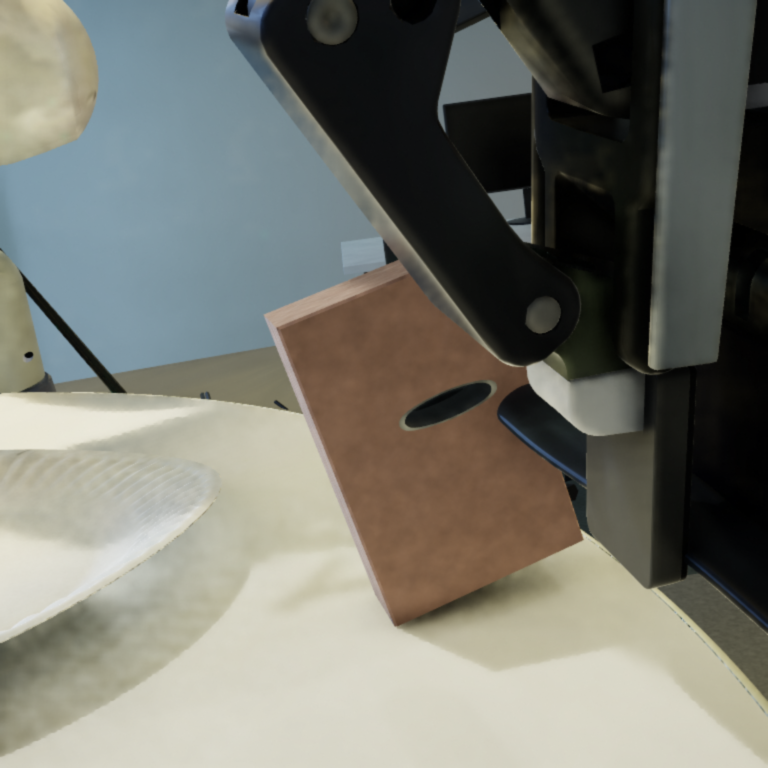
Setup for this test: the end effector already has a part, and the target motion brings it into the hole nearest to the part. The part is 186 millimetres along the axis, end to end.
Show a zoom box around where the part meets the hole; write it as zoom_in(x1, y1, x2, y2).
zoom_in(380, 280, 650, 550)
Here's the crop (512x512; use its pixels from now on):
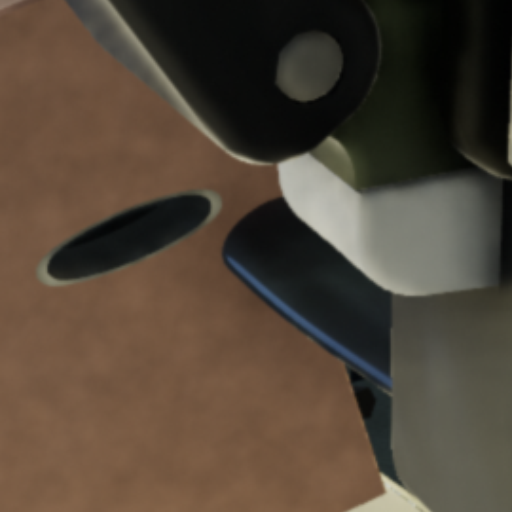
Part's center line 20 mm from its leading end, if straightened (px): (337, 247)
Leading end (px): (270, 208)
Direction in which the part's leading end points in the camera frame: [-0.28, -0.29, 0.91]
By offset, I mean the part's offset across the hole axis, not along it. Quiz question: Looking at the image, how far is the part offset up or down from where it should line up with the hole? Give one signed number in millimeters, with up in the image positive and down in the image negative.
+6.7 mm
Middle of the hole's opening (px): (129, 236)
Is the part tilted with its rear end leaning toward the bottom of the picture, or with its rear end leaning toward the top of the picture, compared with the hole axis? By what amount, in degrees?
5 degrees down
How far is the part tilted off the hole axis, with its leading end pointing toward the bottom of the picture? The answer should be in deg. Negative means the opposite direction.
-5
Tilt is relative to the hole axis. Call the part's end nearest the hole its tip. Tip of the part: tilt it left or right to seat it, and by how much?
Right by 2°
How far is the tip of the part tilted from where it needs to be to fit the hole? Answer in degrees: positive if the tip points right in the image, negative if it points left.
-2°
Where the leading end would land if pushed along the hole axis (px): (220, 179)
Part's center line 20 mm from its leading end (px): (343, 262)
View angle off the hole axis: 22 degrees
